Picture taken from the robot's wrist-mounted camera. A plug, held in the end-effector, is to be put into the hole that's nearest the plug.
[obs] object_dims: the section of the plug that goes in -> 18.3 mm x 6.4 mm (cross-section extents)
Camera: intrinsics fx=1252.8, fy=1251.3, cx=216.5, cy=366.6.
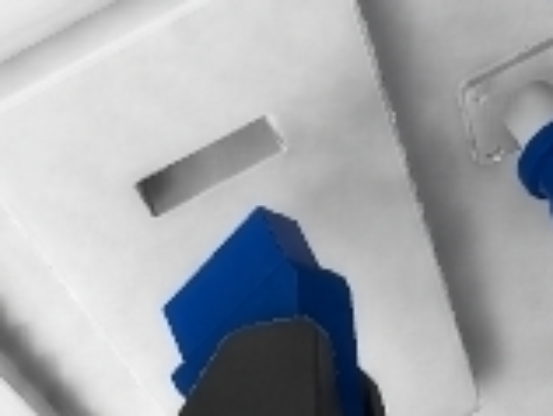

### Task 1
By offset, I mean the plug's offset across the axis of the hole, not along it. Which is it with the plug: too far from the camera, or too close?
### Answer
Too close to the camera, 4 mm.
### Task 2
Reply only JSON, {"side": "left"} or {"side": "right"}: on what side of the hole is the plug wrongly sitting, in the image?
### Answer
{"side": "left"}
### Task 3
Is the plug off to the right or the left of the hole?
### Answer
It's off to the left.
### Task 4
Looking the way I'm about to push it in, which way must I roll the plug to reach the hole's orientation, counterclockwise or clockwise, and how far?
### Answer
Clockwise, 30°.
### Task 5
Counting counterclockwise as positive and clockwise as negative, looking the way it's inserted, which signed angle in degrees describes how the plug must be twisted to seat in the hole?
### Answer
-30°
